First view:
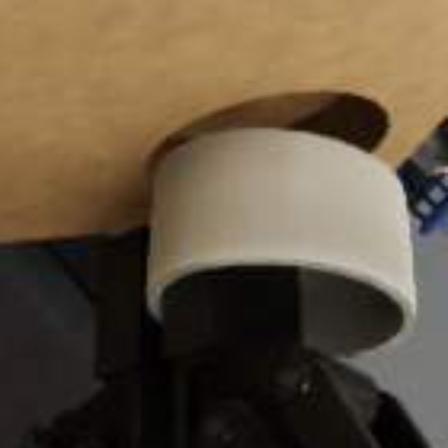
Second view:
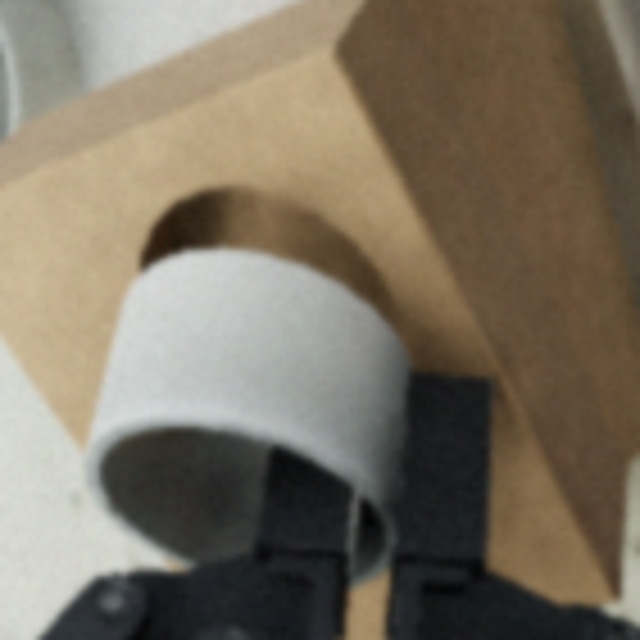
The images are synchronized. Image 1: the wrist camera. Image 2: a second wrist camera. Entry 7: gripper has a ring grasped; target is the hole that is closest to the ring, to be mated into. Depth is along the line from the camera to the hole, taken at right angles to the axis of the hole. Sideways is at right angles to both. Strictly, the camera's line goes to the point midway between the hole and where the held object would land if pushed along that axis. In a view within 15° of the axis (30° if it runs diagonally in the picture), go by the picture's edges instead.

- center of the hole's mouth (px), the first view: (271, 151)
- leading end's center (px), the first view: (282, 193)
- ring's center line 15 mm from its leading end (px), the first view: (283, 295)
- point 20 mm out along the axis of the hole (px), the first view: (318, 289)
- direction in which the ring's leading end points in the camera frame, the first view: [0.04, -0.80, 0.60]
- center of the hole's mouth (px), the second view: (273, 335)
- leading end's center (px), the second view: (270, 358)
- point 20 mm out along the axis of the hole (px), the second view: (214, 461)
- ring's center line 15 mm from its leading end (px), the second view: (249, 490)
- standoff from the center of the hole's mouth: 6 mm
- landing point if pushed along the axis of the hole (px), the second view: (285, 326)
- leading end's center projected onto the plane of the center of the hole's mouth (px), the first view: (270, 157)
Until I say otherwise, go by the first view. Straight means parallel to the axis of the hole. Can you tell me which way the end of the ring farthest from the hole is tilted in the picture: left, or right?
Left
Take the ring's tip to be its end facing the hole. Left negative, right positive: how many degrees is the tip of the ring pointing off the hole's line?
15°
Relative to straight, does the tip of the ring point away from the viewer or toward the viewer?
away
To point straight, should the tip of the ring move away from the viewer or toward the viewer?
toward
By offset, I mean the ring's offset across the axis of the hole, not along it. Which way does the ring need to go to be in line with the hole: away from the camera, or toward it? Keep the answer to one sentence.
It needs to go toward the camera.
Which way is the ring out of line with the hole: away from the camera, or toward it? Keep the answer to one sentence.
It is out of line away from the camera.
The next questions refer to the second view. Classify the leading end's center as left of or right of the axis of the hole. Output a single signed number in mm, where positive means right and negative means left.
+1
